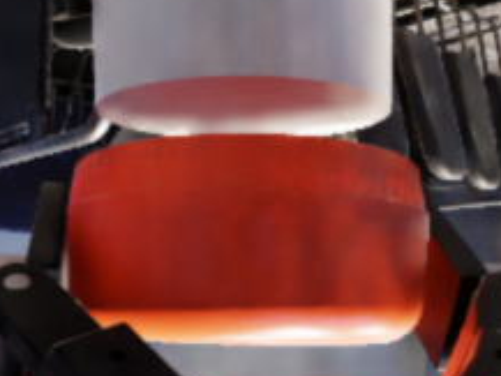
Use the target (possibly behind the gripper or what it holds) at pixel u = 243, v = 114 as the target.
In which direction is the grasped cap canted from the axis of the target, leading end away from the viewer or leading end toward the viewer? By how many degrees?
4.0° away
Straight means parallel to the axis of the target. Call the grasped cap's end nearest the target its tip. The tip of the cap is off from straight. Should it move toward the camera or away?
toward
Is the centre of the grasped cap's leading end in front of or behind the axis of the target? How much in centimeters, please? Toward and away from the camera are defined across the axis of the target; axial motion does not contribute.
Can't tell exactly from this view: somewhere between 1.1 cm in front and 0.0 cm. I'd look again from closer, or from another side.
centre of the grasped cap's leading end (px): x=247, y=176
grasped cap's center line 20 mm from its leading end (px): x=245, y=271
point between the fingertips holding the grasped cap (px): x=232, y=213
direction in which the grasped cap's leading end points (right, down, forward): [0.04, -0.98, 0.21]
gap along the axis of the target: 1.5 cm
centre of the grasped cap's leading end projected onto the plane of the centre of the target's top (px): x=247, y=105
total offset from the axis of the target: 0.9 cm
